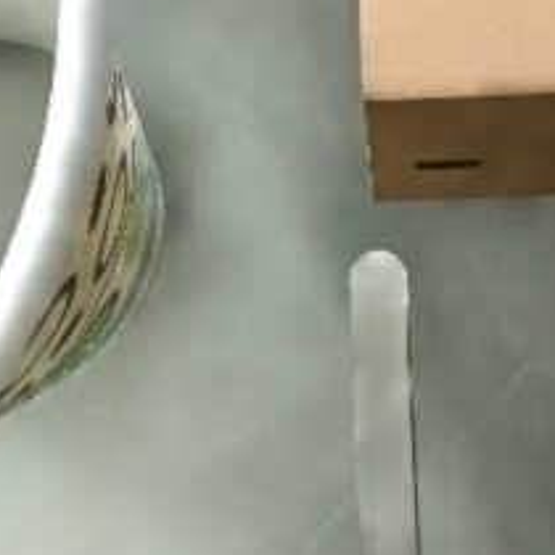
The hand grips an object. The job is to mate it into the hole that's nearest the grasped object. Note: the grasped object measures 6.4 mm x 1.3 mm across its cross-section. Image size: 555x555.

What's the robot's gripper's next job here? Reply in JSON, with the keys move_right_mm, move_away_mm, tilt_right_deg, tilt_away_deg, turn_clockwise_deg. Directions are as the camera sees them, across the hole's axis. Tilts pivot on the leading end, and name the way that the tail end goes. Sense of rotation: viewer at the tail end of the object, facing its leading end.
{"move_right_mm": 8.2, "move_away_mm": -0.1, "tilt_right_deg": -1, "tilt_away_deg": 1, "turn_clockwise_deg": 16}

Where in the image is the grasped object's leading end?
(376, 252)

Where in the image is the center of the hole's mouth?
(447, 164)

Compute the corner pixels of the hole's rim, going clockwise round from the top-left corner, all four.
(413, 162), (480, 159), (479, 167), (414, 170)

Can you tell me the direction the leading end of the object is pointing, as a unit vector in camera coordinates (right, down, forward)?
[-0.03, -0.96, 0.29]

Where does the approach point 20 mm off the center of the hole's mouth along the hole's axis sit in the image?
(454, 337)

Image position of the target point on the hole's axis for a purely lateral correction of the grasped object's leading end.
(450, 248)

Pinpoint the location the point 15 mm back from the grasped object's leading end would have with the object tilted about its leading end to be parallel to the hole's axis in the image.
(380, 384)

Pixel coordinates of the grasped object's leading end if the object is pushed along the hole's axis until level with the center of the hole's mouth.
(374, 168)
